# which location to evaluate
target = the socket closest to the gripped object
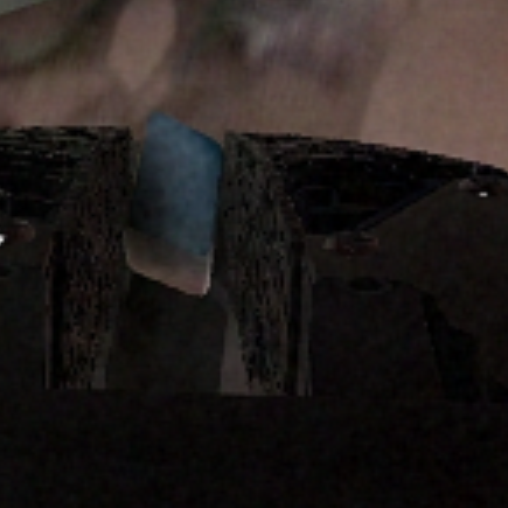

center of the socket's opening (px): (171, 334)
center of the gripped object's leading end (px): (176, 226)
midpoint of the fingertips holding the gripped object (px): (176, 166)
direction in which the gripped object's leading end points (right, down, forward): [-0.03, 0.59, 0.81]
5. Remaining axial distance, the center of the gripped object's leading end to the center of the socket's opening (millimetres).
Hard to tell when looking along the axis: roughly 0 to 18 mm. A side view would settle it.
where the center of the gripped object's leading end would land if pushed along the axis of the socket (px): (175, 239)
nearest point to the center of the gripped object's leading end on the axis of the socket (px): (171, 323)
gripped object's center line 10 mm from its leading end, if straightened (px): (176, 202)
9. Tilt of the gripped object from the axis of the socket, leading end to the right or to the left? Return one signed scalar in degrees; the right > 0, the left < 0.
-1
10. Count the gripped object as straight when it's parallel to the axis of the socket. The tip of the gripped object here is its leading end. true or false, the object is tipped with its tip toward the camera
true
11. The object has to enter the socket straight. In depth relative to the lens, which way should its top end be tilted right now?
Toward the lens
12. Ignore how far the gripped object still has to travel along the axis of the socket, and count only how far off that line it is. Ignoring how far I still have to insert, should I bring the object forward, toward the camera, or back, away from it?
I should bring it forward.
